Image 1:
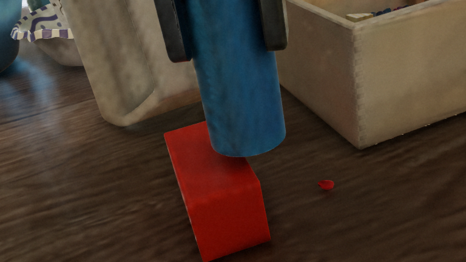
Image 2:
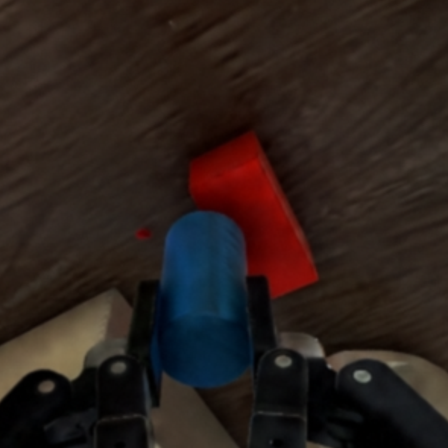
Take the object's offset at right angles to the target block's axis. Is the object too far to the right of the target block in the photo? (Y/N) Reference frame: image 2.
N
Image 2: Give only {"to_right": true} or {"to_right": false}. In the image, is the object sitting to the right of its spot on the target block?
{"to_right": false}
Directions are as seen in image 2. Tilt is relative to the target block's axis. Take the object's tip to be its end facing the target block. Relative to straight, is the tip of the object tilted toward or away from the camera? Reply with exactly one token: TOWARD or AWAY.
TOWARD
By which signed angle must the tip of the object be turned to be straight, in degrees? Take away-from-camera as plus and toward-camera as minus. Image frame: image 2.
+3°
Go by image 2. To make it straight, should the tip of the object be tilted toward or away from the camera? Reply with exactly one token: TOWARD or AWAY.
AWAY
